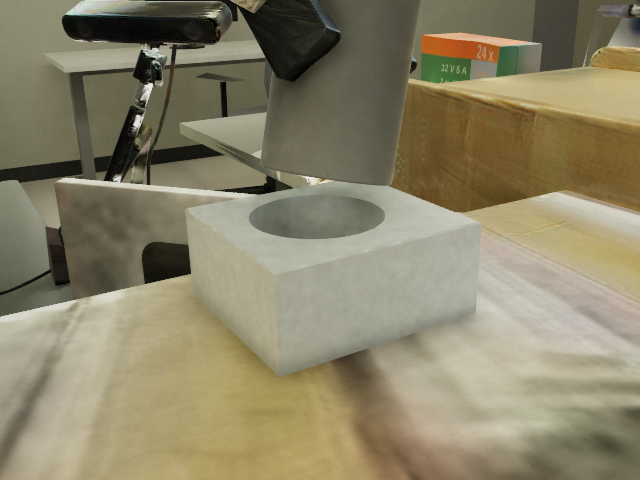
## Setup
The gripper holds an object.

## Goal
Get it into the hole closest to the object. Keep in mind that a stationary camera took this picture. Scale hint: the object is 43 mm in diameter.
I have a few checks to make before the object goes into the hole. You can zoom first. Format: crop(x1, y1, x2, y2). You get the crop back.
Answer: crop(180, 0, 510, 330)
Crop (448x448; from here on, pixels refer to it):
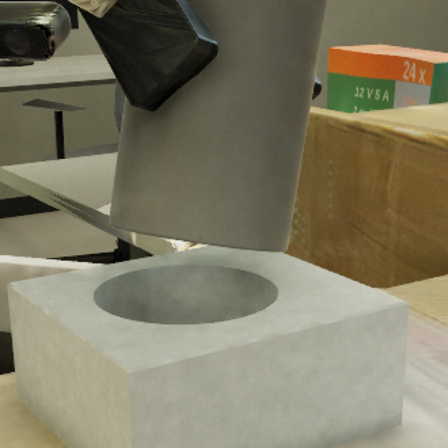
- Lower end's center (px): (197,238)
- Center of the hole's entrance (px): (185,292)
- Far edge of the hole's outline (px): (185,264)
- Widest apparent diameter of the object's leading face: 181 px
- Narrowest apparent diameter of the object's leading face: 10 px
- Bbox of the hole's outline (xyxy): [93, 264, 277, 324]
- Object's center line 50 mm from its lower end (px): (229,23)
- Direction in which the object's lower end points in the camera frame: [-0.15, 0.98, 0.15]
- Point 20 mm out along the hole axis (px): (183,209)
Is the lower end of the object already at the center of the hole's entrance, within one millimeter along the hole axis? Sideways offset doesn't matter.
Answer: No
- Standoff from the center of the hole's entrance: 11 mm
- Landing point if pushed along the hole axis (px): (198,283)
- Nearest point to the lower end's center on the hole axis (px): (184,245)
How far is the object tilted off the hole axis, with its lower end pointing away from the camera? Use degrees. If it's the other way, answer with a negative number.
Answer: -12
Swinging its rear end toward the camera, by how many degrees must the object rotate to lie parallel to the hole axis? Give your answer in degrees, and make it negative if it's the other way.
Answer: 12
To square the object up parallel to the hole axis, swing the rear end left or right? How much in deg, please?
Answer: Left, 10°
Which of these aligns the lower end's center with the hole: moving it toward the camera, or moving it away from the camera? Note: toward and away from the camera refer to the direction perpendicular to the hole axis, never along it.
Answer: Toward
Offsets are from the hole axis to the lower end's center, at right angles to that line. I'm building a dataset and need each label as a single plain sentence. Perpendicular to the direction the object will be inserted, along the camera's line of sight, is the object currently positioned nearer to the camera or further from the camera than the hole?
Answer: It is positioned further from the camera.
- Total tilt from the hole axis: 15°
